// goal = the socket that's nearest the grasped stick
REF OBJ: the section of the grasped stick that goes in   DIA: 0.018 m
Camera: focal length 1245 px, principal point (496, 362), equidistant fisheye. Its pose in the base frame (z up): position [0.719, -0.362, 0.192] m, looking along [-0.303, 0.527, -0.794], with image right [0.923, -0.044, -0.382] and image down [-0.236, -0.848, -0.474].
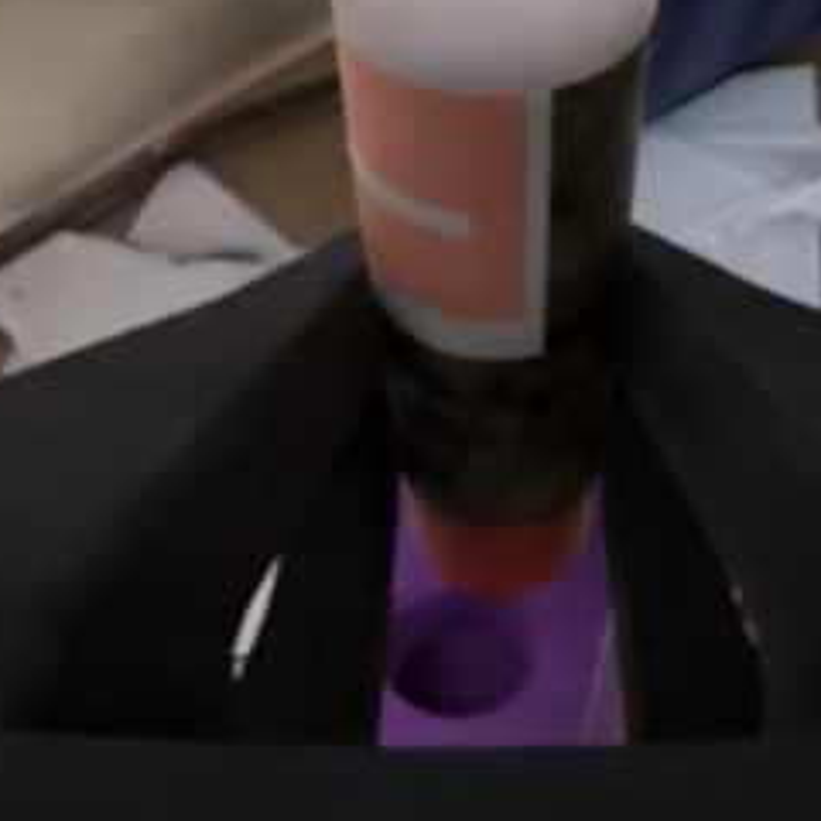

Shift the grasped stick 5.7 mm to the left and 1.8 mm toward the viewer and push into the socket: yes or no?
No. Tilt the grasped stick's rear end 4° toward the viewer, pivoting on its leading end. Then make that move, and guide it straight in.

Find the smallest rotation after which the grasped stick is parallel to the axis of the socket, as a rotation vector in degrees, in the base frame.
[4, -1, -1]

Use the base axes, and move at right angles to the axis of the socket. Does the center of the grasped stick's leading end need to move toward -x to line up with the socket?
Yes

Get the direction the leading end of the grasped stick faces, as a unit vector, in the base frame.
[-0.38, -0.07, -0.92]
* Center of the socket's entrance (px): (456, 640)
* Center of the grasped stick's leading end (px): (500, 521)
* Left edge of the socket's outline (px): (374, 646)
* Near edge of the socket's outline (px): (462, 718)
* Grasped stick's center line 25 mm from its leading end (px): (498, 370)
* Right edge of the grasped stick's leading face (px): (588, 514)
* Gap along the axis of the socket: 28.2 mm
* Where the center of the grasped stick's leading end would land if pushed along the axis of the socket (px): (503, 622)
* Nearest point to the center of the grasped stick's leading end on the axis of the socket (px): (442, 543)
